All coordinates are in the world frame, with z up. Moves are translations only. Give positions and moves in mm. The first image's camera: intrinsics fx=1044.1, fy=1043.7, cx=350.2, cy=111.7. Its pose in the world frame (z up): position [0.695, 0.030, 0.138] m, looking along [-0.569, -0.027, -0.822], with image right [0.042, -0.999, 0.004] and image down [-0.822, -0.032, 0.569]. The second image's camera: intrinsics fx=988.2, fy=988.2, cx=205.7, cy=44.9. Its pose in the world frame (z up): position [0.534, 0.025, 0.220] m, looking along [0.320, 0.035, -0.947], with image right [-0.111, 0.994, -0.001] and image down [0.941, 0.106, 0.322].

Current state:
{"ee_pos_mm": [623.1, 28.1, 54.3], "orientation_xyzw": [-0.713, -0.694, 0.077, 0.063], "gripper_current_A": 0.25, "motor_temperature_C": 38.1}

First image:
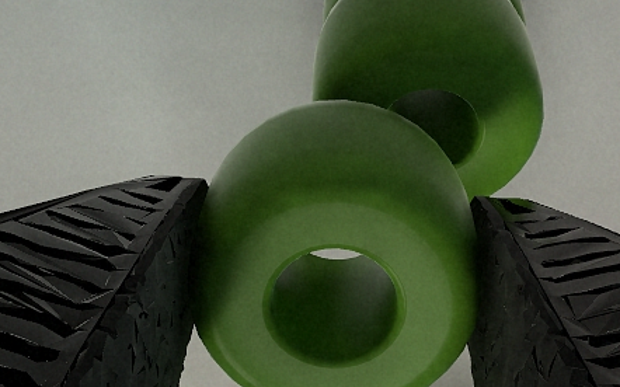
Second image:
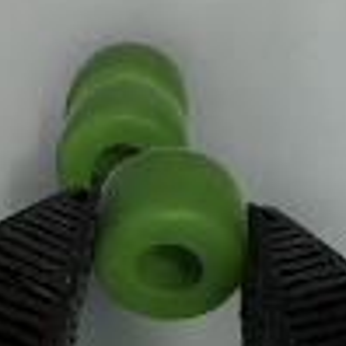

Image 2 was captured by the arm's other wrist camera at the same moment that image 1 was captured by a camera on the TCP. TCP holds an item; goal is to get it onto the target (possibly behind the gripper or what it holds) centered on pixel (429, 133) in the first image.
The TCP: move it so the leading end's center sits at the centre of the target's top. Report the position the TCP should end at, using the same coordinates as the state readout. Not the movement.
[624.8, 17.4, 41.9]
